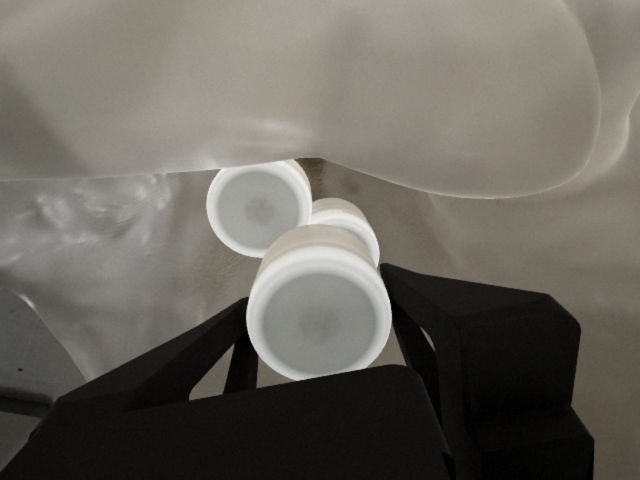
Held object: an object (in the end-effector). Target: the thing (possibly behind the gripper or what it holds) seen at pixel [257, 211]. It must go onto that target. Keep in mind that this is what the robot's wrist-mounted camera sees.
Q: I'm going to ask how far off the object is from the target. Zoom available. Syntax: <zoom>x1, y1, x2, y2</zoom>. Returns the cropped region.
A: <zoom>150, 60, 480, 390</zoom>
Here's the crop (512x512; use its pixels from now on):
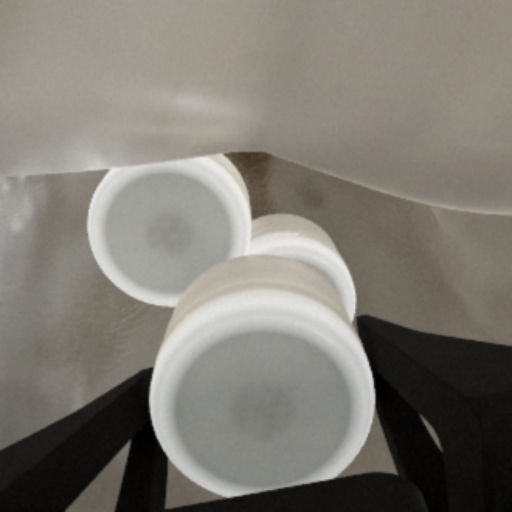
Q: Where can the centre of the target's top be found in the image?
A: (167, 235)
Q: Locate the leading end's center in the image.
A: (259, 342)
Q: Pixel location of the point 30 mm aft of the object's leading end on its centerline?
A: (262, 392)
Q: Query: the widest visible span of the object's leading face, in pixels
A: 182 px
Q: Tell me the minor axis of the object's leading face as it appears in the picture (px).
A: 167 px
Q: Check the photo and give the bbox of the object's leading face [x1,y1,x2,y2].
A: [168, 254, 350, 421]
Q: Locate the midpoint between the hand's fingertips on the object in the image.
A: (259, 363)
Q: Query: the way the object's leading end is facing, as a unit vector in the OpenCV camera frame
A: [-0.03, -0.29, 0.96]
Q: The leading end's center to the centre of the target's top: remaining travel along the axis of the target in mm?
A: 24.5 mm
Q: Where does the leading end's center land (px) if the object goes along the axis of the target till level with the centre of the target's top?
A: (257, 308)
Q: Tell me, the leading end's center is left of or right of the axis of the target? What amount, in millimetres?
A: right, 31.8 mm
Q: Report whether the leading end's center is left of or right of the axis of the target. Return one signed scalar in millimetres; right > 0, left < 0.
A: 31.8
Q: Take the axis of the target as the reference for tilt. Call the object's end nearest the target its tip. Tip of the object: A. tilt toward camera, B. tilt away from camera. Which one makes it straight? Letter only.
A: A
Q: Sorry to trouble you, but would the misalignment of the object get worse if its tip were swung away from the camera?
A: Yes
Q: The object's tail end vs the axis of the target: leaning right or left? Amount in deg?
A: left, 1.6 deg
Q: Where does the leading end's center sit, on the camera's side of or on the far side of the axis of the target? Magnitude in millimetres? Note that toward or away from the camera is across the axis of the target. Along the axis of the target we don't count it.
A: far side, 21.4 mm
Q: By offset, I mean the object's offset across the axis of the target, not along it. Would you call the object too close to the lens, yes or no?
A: No
